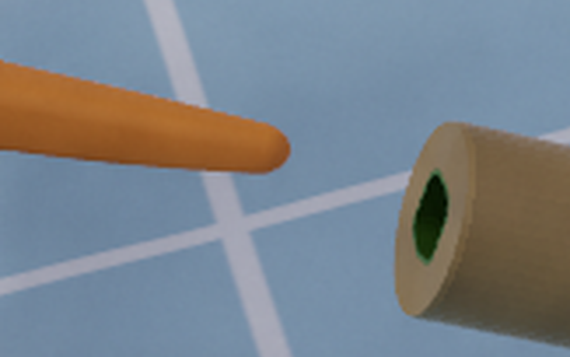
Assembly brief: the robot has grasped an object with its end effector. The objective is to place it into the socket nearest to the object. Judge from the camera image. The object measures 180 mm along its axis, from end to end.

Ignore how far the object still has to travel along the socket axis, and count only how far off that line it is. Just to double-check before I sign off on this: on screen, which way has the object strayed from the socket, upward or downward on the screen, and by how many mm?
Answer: Upward, 3 mm
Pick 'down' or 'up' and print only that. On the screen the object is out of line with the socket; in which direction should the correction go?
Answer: down
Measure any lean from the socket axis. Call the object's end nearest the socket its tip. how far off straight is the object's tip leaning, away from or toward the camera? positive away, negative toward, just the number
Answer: -11.5°
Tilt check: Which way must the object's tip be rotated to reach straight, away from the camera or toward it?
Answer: The tip must be rotated 11.5° away from the camera.
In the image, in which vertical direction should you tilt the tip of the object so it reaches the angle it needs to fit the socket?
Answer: Down
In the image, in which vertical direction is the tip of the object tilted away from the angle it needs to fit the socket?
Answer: Up
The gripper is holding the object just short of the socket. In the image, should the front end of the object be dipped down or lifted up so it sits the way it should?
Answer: down
